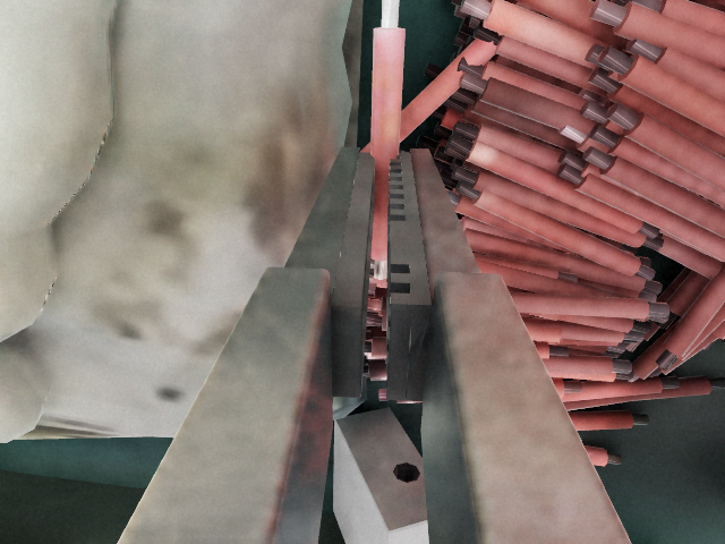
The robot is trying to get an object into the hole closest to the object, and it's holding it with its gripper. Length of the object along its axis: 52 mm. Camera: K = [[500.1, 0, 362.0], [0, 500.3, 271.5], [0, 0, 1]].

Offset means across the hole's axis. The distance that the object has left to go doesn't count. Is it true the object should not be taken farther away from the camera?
No

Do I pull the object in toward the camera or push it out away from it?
Push it out away from the camera, 2.2 mm.

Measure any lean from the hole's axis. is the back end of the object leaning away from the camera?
no

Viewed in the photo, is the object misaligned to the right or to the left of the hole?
Left

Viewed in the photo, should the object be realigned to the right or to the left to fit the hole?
Right
